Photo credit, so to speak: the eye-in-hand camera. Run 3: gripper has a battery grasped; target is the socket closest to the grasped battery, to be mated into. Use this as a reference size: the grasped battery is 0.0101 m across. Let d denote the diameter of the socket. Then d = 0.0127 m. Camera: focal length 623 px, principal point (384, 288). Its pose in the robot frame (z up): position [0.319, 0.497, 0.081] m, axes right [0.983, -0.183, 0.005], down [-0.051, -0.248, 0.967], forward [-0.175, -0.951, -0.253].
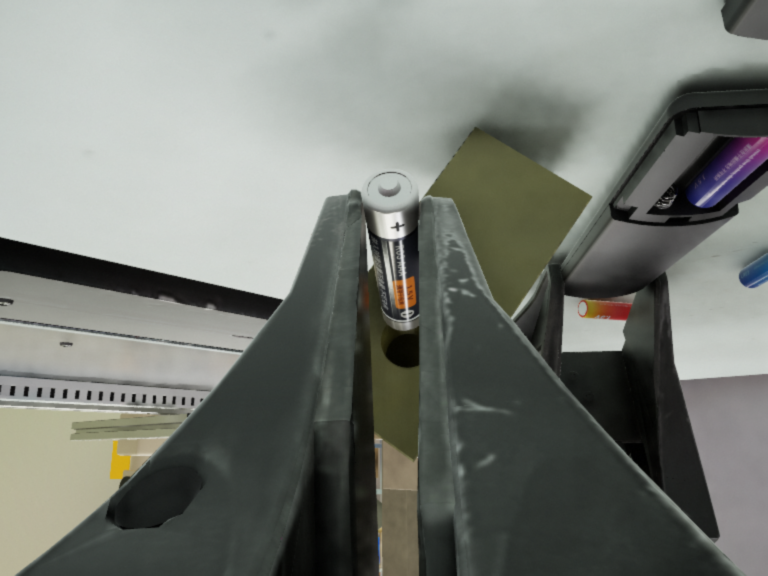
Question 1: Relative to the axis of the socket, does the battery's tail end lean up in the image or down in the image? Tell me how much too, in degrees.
18 degrees up

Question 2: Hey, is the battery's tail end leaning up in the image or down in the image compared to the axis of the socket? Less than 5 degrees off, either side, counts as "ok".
Up

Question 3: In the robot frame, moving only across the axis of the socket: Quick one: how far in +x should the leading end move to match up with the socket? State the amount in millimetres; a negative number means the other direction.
0.5

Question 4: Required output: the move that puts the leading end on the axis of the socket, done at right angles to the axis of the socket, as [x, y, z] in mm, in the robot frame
[0.5, -0.1, 5.6]

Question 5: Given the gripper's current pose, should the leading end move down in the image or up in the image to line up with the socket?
Down

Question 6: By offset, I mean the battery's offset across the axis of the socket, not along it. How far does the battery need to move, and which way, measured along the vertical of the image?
5.6 mm toward the bottom

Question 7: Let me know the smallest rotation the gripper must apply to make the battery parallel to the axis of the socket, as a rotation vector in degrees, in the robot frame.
[18, -2, -2]

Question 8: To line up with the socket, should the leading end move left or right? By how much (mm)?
0.6 mm right

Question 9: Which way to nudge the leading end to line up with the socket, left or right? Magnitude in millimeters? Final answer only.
0.6 mm right

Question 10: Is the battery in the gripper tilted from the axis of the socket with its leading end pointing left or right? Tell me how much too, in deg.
2 degrees right

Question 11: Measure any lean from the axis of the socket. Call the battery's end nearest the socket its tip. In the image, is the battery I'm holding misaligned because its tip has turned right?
Yes

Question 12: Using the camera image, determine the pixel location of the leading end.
(404, 313)

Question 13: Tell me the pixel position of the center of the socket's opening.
(407, 341)

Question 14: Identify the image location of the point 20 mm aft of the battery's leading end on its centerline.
(398, 263)

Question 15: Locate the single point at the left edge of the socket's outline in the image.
(380, 341)

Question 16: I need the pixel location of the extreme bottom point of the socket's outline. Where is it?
(407, 367)

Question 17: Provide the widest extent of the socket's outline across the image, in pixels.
53

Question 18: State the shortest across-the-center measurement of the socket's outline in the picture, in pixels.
52

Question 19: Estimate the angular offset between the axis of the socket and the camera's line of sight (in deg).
10

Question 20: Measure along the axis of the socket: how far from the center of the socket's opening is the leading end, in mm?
Hard to tell from nearly end-on: probably 0 to 10 mm. A side view would help.

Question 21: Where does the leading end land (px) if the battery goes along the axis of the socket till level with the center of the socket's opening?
(404, 317)
